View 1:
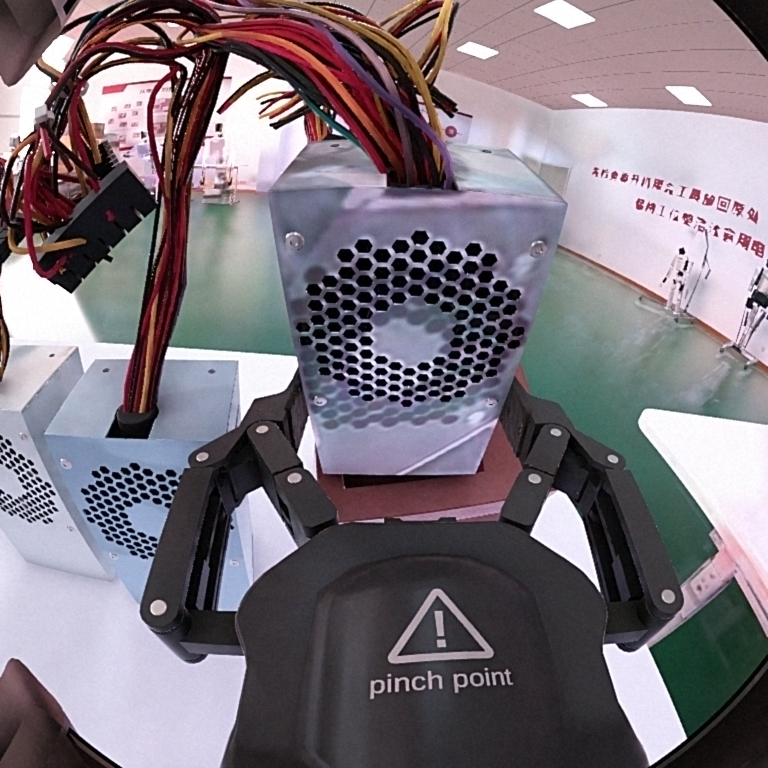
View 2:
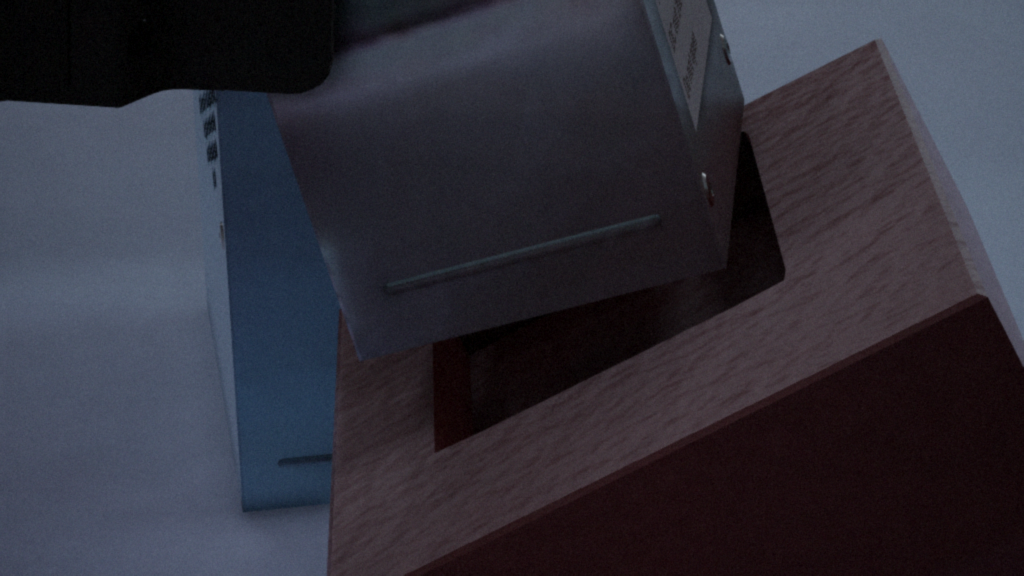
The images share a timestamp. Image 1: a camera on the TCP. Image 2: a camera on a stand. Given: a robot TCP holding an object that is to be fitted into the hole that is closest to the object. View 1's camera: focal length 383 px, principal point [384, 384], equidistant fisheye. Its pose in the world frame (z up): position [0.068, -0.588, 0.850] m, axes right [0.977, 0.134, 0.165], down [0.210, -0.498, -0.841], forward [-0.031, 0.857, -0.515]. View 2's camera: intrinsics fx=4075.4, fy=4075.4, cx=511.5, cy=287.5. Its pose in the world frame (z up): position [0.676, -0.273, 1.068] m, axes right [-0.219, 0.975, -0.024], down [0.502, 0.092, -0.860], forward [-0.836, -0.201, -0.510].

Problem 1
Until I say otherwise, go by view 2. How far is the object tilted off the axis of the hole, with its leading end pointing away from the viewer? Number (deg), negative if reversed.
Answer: 2

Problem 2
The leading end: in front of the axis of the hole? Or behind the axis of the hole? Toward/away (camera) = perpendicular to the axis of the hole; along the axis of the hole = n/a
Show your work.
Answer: View 2: leading end at [560, 225], hole at [598, 283]
View 1: leading end at [398, 427], hole at [408, 430]
Let g be the gap along the axis, d the offset away from view 2's camera, and s the offset to the right in view 2
s ≈ -1.0 mm
In view 2 it looks 12.0 mm out along the axis: 0.95 g + 0.31 d = 12.0
In view 1 it looks -5.7 mm across the axis (right is positive): -0.91 d - 0.41 s = -5.7
Solving: g = 10.4 mm, d = 6.7 mm
Final answer: Behind

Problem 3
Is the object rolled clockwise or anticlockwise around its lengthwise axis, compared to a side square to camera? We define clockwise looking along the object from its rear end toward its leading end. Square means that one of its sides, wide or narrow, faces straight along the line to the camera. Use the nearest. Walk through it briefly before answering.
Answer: Across its leading end, its midline runs from [388, 270] to [736, 179]
Square to the camera, that would run from [387, 282] to [734, 168]
So it's rolled about 11° clockwise
Final answer: Clockwise

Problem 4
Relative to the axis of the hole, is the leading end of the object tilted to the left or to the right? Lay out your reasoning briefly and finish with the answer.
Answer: Leading end at [560, 225]
30 mm back along its center line: [509, 68]
If it were straight, that would be at [481, 79]
The difference has a component of 30.1 px to the right
At about 5.82 px/mm, that's 30.1 / 5.82 = 5.2 mm
Its rear end leans asin(5.2 / 30) = 10° that way, so its leading end points to the left
Final answer: Left

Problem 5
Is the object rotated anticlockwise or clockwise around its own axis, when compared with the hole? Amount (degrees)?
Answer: Clockwise, 7°

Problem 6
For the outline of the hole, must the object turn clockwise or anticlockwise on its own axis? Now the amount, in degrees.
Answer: Anticlockwise, 7°

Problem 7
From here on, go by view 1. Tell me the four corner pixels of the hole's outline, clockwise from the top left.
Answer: [335, 391], [463, 379], [485, 471], [342, 488]

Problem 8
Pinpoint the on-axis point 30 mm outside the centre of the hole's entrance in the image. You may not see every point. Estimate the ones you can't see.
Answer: [412, 407]

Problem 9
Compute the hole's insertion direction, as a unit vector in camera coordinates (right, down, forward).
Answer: [-0.02, 0.52, 0.85]

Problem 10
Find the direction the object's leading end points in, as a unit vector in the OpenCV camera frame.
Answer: [-0.01, 0.67, 0.75]

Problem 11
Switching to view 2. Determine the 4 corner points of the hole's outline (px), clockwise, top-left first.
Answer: [431, 286], [746, 128], [788, 279], [434, 454]

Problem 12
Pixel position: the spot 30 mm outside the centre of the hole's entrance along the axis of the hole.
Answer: [519, 136]

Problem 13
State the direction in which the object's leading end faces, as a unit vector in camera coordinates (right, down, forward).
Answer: [0.30, 0.89, 0.33]

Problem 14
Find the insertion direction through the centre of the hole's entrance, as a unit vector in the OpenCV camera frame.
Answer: [0.46, 0.84, 0.30]

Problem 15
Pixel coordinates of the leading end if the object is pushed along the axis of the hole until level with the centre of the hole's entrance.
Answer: [588, 275]

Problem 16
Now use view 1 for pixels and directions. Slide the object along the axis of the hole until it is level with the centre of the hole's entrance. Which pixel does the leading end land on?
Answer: [397, 434]

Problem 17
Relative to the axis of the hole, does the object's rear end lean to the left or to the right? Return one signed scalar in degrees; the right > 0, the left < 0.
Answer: -2

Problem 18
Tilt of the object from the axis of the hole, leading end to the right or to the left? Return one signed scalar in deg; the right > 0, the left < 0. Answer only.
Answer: 2
